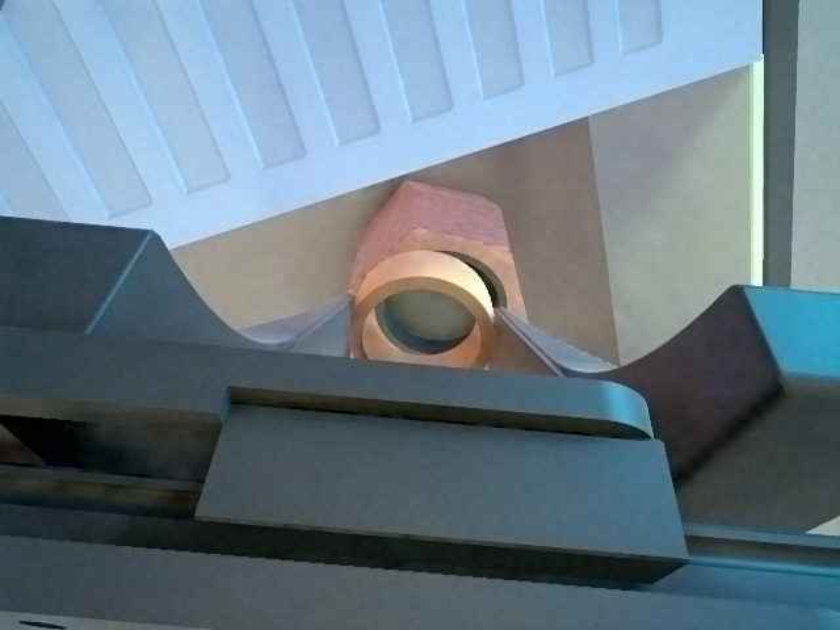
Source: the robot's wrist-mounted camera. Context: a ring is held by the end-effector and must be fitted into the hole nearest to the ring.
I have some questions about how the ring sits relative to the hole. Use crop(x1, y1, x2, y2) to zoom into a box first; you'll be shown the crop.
crop(230, 80, 600, 450)
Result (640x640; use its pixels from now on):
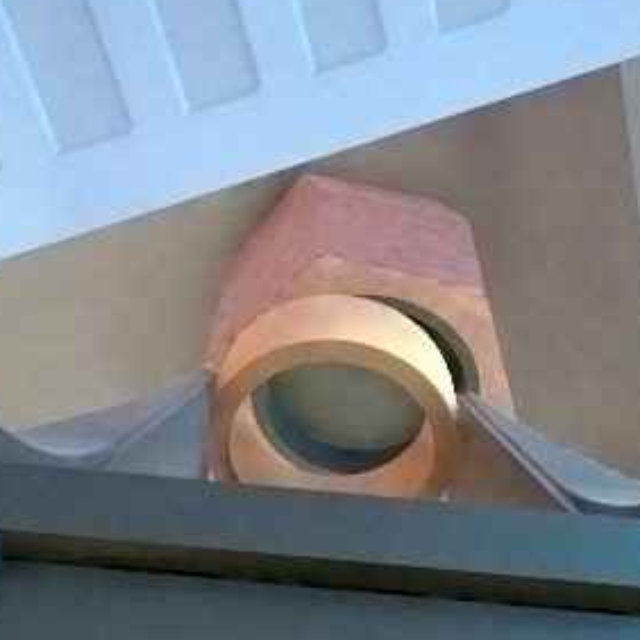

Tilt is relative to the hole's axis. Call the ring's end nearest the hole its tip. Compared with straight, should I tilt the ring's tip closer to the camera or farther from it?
Closer to the camera.
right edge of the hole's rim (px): (466,396)
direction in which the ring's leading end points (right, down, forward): [0.04, -0.53, 0.85]
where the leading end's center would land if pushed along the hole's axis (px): (336,323)
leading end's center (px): (334,399)
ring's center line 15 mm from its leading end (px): (331,448)

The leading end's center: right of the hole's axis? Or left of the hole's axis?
left

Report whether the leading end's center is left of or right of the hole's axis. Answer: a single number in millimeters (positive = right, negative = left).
-5.6
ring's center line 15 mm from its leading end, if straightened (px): (333,452)
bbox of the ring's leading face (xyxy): [218, 293, 452, 493]

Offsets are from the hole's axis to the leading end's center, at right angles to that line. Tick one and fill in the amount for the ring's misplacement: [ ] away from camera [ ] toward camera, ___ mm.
Toward camera, 17.4 mm

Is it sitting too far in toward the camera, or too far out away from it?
Too far in toward the camera
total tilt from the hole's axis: 3°
